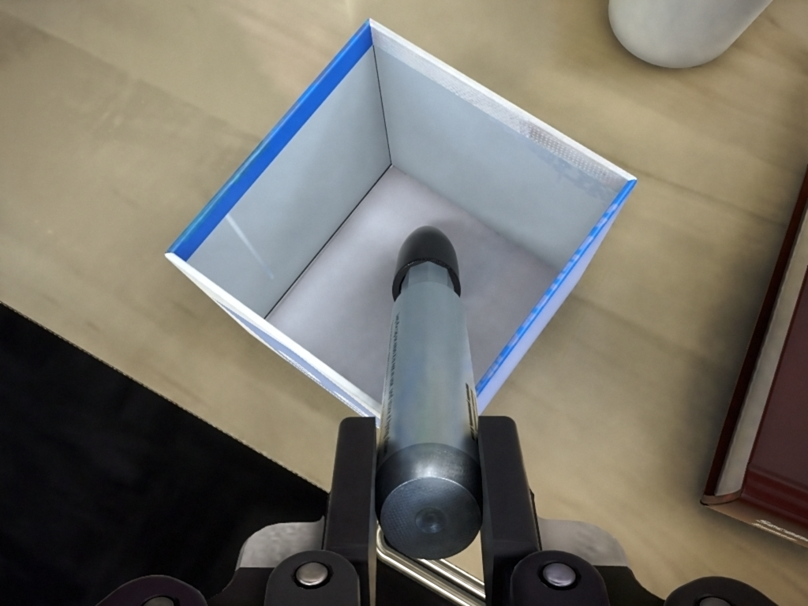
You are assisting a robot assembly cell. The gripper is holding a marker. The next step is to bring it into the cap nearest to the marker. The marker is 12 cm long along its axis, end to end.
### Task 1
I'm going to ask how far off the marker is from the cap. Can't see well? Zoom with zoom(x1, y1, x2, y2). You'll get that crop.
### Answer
zoom(320, 180, 500, 360)
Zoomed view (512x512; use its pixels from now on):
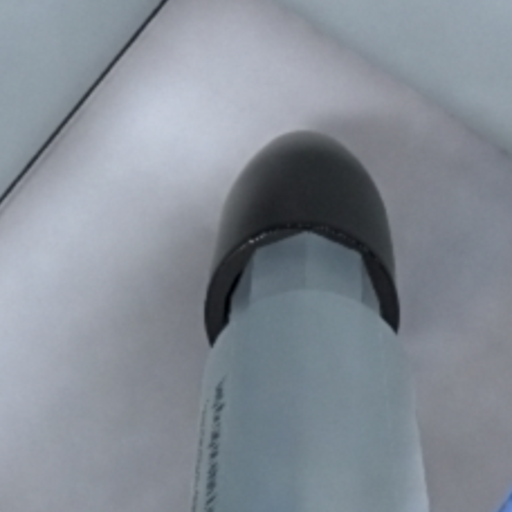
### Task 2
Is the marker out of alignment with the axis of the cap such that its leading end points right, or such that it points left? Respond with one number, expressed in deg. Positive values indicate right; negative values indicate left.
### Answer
0
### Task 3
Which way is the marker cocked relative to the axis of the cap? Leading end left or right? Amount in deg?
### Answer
0°
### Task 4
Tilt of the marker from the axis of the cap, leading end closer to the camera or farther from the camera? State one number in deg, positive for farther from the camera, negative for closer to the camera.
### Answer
+1
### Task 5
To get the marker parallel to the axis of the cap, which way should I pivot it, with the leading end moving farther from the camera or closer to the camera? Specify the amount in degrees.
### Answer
1° closer
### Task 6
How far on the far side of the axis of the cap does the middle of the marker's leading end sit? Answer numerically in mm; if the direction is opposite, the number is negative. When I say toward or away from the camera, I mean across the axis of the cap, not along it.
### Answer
-2.7
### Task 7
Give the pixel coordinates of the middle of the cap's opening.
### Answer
(301, 318)
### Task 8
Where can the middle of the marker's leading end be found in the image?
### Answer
(305, 300)
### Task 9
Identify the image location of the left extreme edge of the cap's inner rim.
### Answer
(222, 316)
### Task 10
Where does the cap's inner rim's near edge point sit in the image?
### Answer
(304, 243)
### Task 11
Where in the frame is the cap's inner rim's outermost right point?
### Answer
(381, 320)
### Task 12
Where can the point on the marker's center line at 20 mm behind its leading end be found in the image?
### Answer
(305, 367)
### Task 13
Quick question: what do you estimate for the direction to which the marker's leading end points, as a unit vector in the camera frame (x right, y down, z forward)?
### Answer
[0.03, -0.37, 0.93]
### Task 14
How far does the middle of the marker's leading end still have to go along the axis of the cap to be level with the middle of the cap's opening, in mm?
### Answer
1.6 mm
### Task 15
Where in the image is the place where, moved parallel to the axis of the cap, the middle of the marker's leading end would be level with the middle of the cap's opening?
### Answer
(305, 295)
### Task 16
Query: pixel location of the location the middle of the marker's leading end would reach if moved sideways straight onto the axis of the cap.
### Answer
(301, 323)
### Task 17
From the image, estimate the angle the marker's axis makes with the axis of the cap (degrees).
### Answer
1
